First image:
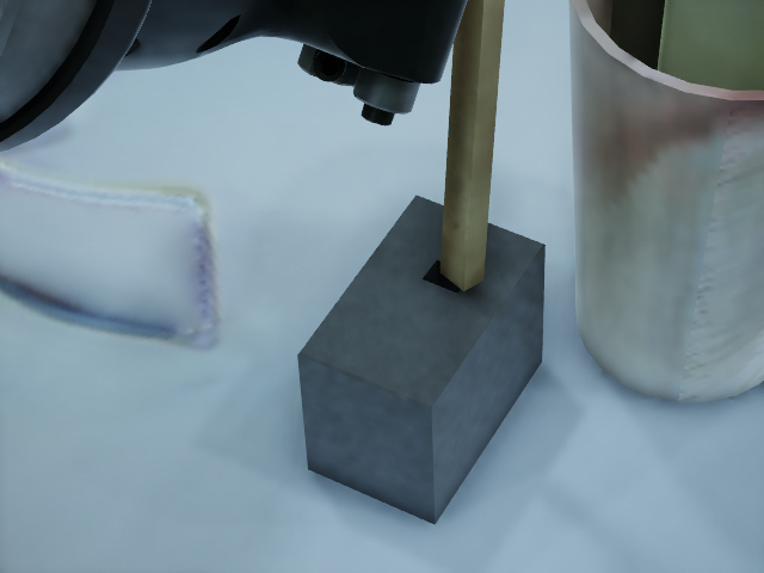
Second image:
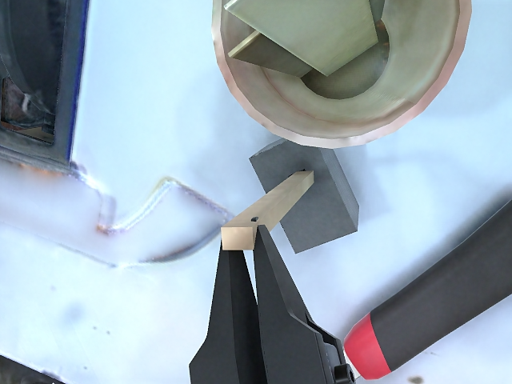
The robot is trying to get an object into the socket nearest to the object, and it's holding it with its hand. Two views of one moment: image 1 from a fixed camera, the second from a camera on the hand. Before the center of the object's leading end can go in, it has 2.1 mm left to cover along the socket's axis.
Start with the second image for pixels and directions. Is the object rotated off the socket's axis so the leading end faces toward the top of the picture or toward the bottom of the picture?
down
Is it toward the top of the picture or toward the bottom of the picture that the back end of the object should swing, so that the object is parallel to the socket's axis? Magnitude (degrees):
down, 5°
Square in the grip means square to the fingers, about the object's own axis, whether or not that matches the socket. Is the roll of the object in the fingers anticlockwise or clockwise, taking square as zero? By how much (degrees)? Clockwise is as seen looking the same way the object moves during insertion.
clockwise, 18°
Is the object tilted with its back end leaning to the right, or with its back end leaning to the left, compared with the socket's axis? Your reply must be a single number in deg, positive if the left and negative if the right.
1
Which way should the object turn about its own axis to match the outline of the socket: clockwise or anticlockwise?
anticlockwise
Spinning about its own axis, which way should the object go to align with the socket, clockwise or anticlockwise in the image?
It should go anticlockwise.
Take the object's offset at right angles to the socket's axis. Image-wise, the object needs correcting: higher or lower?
Lower
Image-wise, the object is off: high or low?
High
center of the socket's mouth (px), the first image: (447, 276)
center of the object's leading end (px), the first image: (461, 276)
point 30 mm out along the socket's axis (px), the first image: (445, 189)
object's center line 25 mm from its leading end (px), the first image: (466, 199)
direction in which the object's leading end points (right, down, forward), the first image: [-0.02, 0.70, 0.71]
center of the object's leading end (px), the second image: (305, 176)
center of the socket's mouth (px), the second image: (298, 178)
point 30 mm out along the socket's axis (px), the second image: (288, 194)
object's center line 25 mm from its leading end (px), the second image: (296, 184)
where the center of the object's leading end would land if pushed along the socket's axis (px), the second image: (305, 175)
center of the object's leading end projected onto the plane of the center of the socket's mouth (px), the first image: (461, 282)
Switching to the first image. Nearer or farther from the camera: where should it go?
farther
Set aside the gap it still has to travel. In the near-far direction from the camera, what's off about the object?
It's too near the camera.
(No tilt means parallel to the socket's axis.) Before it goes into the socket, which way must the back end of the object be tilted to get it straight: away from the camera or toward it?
The back end must be tilted 4° toward the camera.
